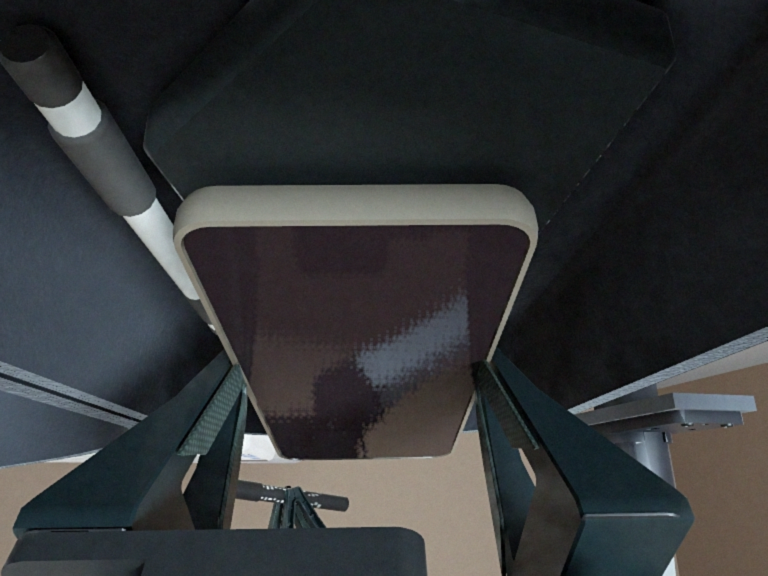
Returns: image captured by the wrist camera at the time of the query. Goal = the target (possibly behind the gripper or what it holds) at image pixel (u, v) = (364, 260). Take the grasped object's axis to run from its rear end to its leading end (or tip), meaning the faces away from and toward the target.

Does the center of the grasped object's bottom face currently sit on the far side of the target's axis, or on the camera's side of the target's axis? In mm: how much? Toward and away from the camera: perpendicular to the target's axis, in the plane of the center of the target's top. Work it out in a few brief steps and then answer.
Leading end at (363, 356), target at (364, 260)
Gap along the axis ≈ 21.2 mm
Pushed straight on, it lands at (363, 292)
Its miss has a component of 31.8 px away from the camera
Scale that way ≈ 1.18 px/mm
Offset = 31.8 / 1.18 = 26.9 mm
Answer: 26.9 mm to the far side

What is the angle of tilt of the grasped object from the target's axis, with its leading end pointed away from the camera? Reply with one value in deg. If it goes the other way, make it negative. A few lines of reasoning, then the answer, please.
If it were straight, the grasped object would be seen about 77° from end-on
It's seen about 65° from end-on
Its rear end leans 77 - 65 = 12° towards the camera, so its leading end points away from the camera
Answer: 12

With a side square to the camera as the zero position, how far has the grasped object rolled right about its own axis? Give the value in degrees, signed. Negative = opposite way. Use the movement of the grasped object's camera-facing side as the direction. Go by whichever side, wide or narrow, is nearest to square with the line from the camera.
-1
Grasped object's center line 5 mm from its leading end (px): (363, 371)
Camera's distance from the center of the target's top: 16.2 cm
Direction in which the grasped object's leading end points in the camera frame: [-0.02, -0.85, 0.53]
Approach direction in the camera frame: [-0.01, -0.94, 0.34]
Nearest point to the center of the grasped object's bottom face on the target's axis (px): (364, 333)
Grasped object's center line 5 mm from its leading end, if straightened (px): (363, 372)
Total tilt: 12°
